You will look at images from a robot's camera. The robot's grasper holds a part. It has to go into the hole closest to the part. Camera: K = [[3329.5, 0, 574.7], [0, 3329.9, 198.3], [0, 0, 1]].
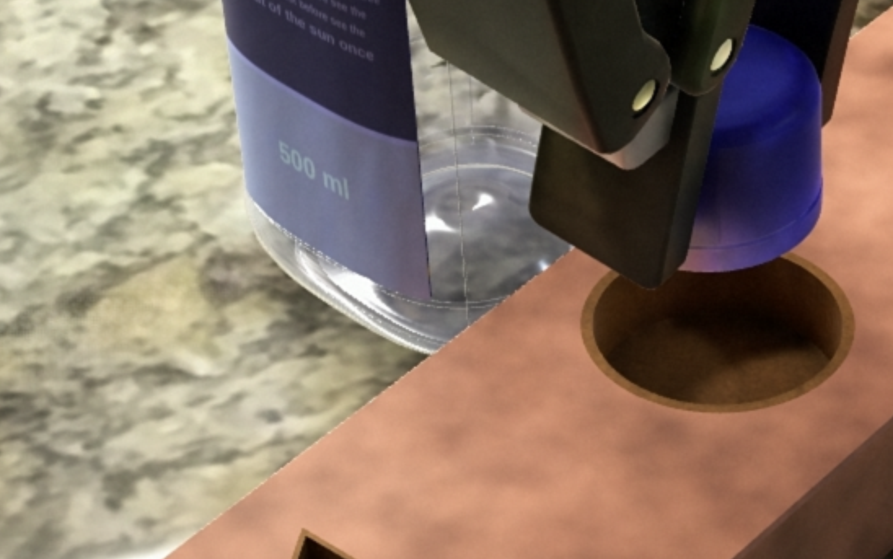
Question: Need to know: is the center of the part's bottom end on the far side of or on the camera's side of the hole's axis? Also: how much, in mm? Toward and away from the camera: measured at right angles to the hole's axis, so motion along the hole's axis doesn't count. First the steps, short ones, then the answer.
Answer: Leading end at [708, 202], hole at [717, 322]
Gap along the axis ≈ 30.8 mm
Pushed straight in, it lands at [707, 375]
Its miss has a component of 52.5 px towards the camera
Scale that way ≈ 4.49 px/mm
Offset = 52.5 / 4.49 = 11.7 mm
So: camera's side, 11.7 mm
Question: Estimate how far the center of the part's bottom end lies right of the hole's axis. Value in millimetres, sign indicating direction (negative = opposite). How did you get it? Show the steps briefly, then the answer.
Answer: Leading end at [708, 202], hole at [717, 322]
Gap along the axis ≈ 30.8 mm
Pushed straight in, it lands at [707, 375]
Its miss has a component of 9.8 px left
Scale that way ≈ 6.99 px/mm
Offset = 9.8 / 6.99 = 1.4 mm
So: -1.4
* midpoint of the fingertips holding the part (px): [679, 174]
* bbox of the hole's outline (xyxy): [593, 245, 842, 404]
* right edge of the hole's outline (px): [842, 324]
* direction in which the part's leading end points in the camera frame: [0.03, 0.80, 0.61]
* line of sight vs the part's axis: 53°
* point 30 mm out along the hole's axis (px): [719, 156]
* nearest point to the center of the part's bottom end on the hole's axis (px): [719, 151]
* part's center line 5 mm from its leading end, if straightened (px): [708, 173]
